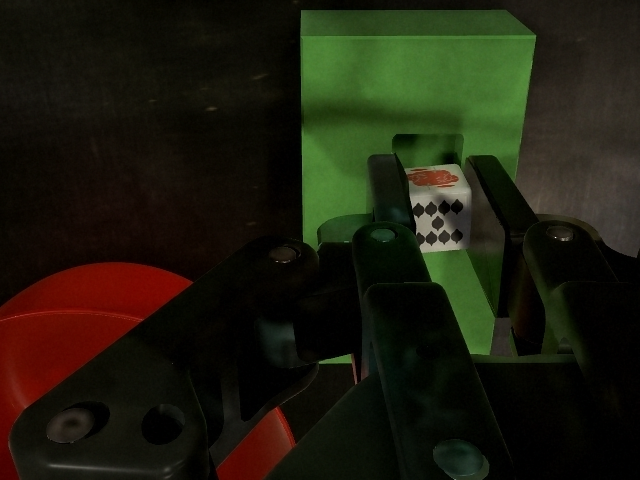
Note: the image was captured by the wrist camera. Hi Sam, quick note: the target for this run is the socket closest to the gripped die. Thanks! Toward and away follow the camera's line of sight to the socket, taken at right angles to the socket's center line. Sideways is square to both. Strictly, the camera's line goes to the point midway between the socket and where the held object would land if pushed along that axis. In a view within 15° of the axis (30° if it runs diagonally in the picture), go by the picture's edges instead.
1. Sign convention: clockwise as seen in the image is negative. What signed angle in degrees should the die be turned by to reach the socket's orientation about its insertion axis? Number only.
-5
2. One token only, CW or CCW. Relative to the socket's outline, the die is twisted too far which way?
CCW
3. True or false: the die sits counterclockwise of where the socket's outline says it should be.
True.
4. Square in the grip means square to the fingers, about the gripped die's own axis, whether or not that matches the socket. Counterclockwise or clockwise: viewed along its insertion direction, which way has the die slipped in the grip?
It has slipped counterclockwise in the grip.
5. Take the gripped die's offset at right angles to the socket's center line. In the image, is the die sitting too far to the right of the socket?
No
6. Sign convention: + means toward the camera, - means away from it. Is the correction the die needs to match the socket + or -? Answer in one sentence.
The correction is +.
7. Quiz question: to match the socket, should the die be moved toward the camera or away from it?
Toward it
